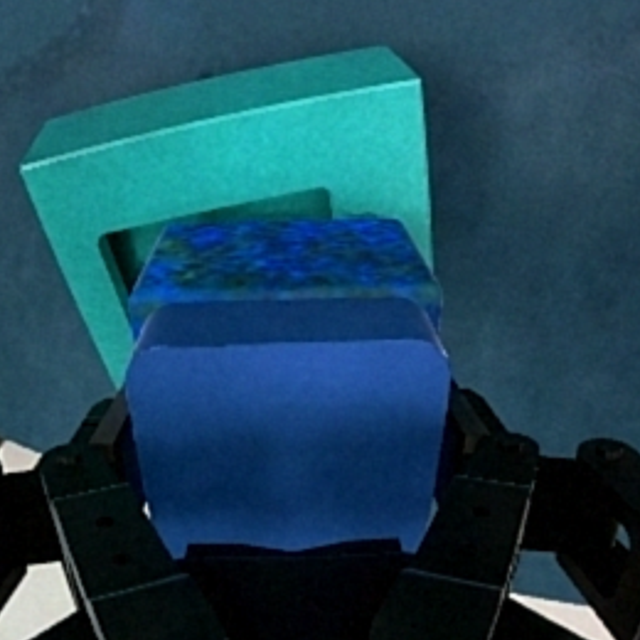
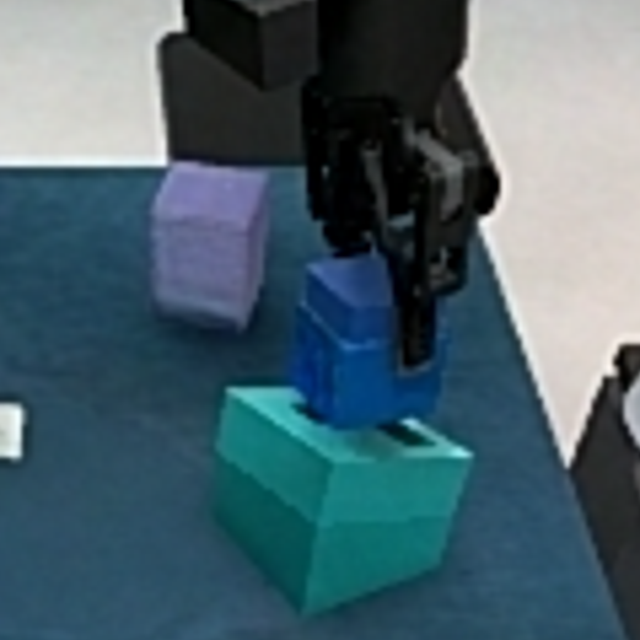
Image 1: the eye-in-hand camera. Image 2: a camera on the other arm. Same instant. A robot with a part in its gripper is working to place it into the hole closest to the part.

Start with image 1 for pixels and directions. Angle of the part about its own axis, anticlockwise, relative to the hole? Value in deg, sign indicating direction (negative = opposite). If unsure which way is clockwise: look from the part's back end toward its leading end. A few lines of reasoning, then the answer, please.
Across its leading end, its midline runs from (171, 332) to (399, 327)
Matched to the hole, that would run from (174, 348) to (399, 310)
So it's rolled about 9° clockwise
=> -9
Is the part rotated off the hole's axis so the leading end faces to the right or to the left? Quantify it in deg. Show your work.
Leading end at (285, 330)
50 mm back along its center line: (288, 441)
If it were straight, that would be at (309, 473)
The difference has a component of 17.6 px to the left
At about 4.63 px/mm, that's 17.6 / 4.63 = 3.8 mm
Its back end leans asin(3.8 / 50) = 4° that way, so its leading end points to the right
=> 4 degrees right
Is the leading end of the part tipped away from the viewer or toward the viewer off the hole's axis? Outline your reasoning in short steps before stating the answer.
If it were straight, the part would be seen about 40° from end-on
It's seen about 28° from end-on
Its back end leans 40 - 28 = 12° toward the viewer, so its leading end points away from the viewer
=> away
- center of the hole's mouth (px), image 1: (236, 305)
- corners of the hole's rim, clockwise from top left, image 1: (93, 236), (331, 185), (356, 363), (161, 400)
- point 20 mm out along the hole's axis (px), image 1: (239, 351)
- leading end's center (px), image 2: (361, 396)
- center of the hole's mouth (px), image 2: (364, 425)
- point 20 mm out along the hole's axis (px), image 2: (374, 388)
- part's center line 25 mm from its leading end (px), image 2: (367, 350)
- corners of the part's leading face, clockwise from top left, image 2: (286, 379), (384, 363), (437, 413), (335, 432)
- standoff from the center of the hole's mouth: 11.3 mm
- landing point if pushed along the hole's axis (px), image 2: (355, 417)
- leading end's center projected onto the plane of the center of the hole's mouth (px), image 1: (281, 305)
